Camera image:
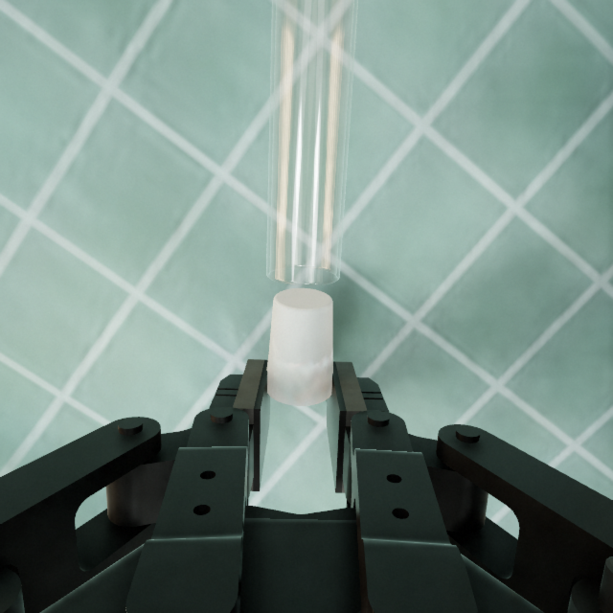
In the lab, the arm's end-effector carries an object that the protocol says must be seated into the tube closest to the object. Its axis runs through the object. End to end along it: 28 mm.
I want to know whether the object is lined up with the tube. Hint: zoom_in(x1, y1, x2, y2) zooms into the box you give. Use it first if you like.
zoom_in(210, 260, 380, 430)
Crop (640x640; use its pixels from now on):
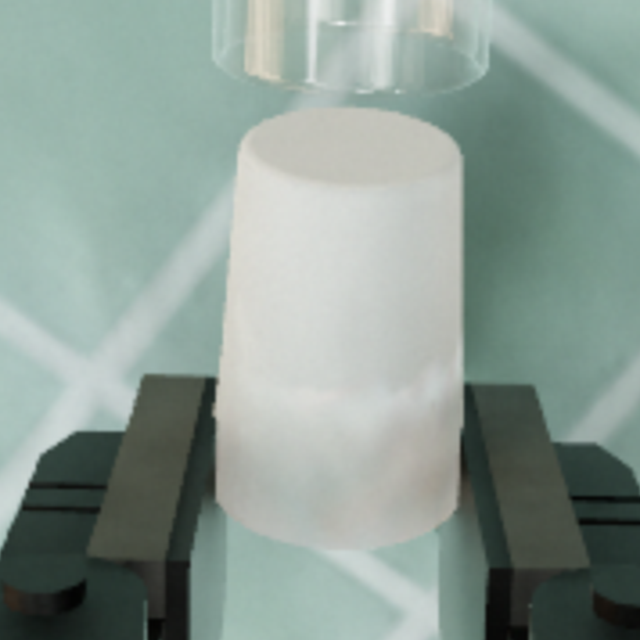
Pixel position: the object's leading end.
(351, 143)
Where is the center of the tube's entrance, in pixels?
(349, 61)
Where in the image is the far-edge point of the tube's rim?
(351, 31)
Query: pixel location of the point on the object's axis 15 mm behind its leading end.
(343, 330)
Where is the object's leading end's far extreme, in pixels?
(352, 103)
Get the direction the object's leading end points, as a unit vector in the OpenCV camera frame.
[0.04, -0.92, -0.39]
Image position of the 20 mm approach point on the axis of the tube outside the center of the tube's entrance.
(338, 319)
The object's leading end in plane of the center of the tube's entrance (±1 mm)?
no
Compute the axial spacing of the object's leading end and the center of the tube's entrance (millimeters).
5.2
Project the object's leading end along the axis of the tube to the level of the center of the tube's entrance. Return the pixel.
(354, 72)
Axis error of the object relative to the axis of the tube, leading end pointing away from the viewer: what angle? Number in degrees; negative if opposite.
-5.1
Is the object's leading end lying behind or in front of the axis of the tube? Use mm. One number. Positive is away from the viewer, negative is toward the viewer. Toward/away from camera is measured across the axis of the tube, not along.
-3.1
